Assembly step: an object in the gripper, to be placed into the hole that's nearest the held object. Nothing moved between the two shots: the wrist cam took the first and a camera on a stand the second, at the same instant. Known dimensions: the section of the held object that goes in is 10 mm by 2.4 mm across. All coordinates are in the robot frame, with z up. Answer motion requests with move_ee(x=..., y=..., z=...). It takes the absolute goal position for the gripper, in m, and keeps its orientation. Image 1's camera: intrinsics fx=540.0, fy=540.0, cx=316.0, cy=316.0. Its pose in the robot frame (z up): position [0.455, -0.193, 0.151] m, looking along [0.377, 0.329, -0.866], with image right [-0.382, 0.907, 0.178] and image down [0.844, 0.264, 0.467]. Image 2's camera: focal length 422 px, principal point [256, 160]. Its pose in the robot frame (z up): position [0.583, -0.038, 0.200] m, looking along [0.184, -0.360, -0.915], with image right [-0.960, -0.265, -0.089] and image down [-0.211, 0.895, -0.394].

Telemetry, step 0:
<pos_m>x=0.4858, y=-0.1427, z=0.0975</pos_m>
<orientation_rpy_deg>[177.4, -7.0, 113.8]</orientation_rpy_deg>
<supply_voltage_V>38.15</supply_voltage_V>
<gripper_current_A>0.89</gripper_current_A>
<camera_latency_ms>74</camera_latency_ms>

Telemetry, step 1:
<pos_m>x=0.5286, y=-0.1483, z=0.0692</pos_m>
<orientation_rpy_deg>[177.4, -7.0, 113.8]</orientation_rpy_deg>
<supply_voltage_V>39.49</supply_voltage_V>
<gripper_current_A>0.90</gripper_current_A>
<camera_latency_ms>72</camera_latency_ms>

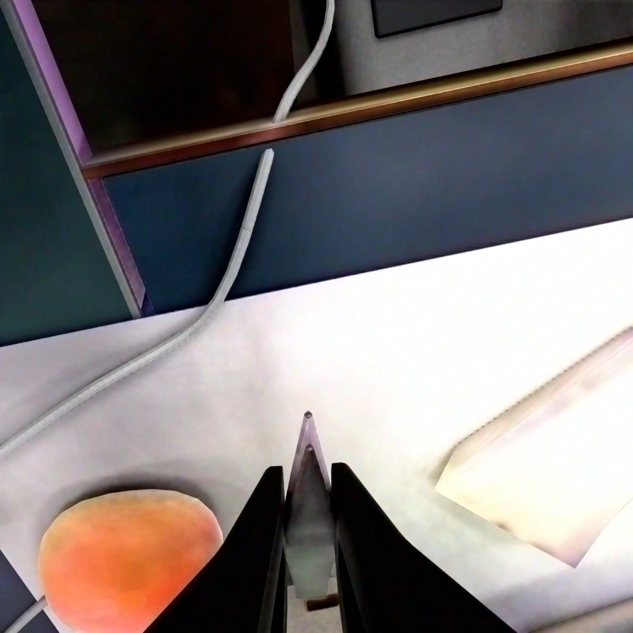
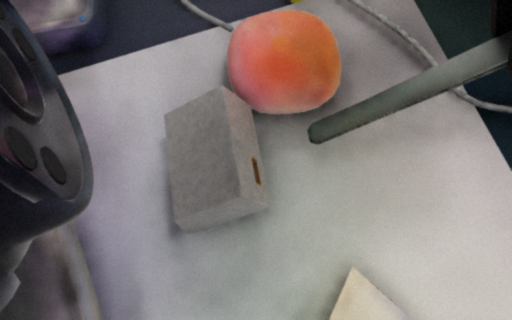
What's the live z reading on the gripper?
0.0692
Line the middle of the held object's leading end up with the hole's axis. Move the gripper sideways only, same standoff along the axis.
move_ee(x=0.5260, y=-0.1438, z=0.0683)
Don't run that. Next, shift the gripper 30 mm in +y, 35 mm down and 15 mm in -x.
move_ee(x=0.5136, y=-0.1183, z=0.0342)
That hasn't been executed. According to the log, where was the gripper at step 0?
x=0.4858, y=-0.1427, z=0.0975
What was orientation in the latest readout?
[177.4, -7.0, 113.8]
